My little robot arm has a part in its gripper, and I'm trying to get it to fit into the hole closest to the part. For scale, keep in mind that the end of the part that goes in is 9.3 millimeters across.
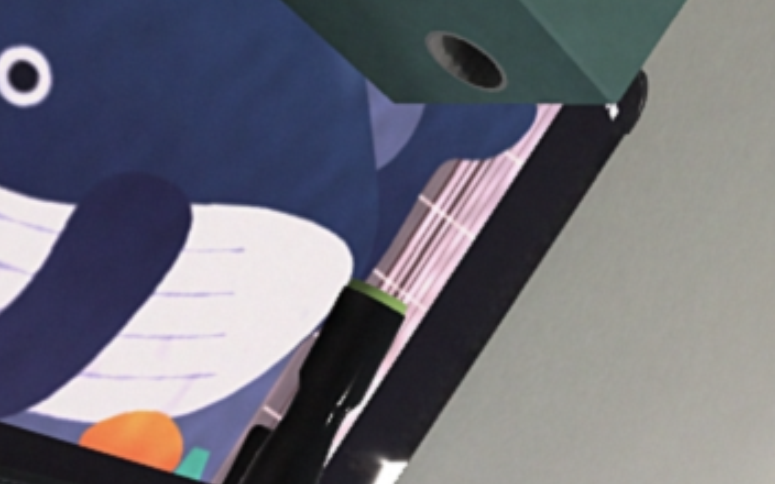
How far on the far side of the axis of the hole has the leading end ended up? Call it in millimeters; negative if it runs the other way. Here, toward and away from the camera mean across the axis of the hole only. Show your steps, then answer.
Leading end at [379, 292], hole at [465, 62]
Gap along the axis ≈ 34.6 mm
Pushed straight in, it lands at [525, 74]
Its miss has a component of 22.1 px nearer to the camera
Scale that way ≈ 3.09 px/mm
Offset = 22.1 / 3.09 = 7.2 mm
=> -7.2

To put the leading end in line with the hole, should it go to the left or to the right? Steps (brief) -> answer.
Leading end at [379, 292], hole at [465, 62]
Gap along the axis ≈ 34.6 mm
Pushed straight in, it lands at [525, 74]
Its miss has a component of 56.4 px to the right
Scale that way ≈ 7.3 px/mm
Offset = 56.4 / 7.3 = 7.7 mm
=> left

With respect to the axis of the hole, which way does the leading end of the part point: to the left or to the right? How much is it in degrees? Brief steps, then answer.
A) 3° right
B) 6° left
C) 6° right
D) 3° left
Leading end at [379, 292]
20 mm back along its center line: [310, 424]
If it were straight, that would be at [296, 416]
The difference has a component of 16.1 px to the right
At about 7.48 px/mm, that's 16.1 / 7.48 = 2.2 mm
Its back end leans asin(2.2 / 20) = 6° that way, so its leading end points to the left
=> B

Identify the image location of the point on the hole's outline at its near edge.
[474, 46]

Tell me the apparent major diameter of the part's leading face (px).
70

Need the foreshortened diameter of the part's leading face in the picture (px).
6

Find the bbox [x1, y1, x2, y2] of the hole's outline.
[430, 34, 501, 88]

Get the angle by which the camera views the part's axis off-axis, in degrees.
85

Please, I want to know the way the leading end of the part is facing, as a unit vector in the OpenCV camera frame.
[0.46, -0.89, -0.03]

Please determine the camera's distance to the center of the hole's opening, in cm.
12.1 cm

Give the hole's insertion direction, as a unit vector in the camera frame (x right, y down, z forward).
[0.55, -0.83, -0.03]
